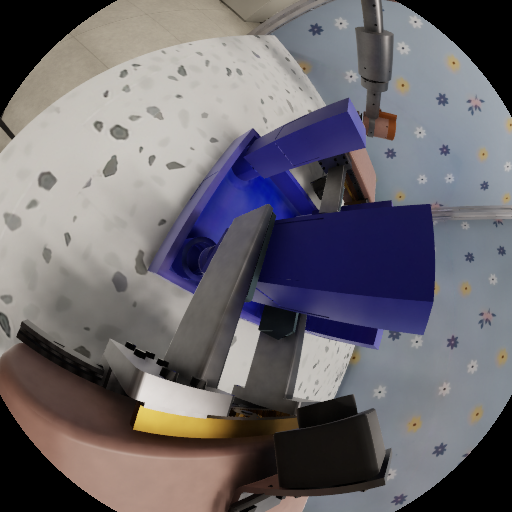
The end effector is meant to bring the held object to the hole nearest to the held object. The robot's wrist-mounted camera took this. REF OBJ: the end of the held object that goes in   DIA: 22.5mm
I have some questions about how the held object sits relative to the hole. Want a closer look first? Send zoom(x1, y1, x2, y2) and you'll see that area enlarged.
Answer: zoom(130, 200, 270, 340)
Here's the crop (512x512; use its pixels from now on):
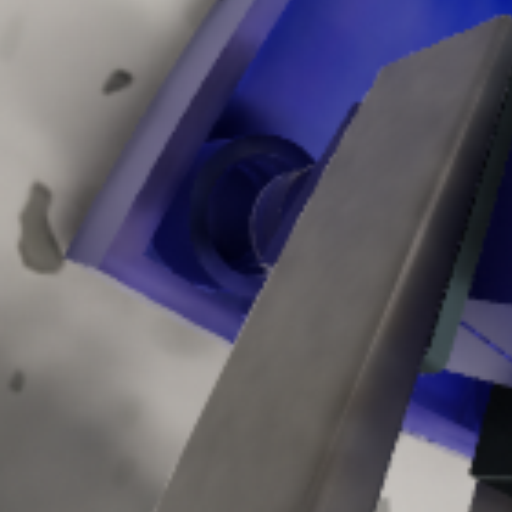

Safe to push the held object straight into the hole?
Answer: No. Shift the held object 2 mm toward the top of the picture and 3 mm nearer to the camera. Then slide it straight in.
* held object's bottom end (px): (295, 226)
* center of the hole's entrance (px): (264, 216)
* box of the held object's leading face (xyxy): [247, 171, 340, 280]
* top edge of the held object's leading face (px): (298, 171)
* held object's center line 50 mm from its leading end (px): (477, 239)
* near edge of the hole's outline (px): (206, 213)
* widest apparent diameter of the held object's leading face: 109 px
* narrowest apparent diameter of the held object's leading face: 93 px
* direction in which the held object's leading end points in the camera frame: [-0.67, -0.01, 0.74]
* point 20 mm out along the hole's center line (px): (316, 217)
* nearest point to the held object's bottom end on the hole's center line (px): (284, 216)
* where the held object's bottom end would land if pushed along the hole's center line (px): (275, 225)
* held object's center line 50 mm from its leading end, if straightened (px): (479, 235)
